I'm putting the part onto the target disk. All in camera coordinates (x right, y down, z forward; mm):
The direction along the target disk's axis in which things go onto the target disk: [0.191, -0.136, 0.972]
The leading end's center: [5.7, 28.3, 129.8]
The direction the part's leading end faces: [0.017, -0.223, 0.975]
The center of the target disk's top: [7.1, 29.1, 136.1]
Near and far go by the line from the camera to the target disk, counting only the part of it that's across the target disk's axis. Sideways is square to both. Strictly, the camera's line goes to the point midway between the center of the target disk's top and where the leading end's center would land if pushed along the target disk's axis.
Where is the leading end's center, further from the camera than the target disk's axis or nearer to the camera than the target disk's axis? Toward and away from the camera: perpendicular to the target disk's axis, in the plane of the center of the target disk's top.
Nearer

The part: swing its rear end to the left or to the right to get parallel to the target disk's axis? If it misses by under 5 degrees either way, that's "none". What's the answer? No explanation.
Left

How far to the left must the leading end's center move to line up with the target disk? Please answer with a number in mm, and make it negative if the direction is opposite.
-1

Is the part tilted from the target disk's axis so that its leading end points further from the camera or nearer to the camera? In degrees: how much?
1 degree nearer
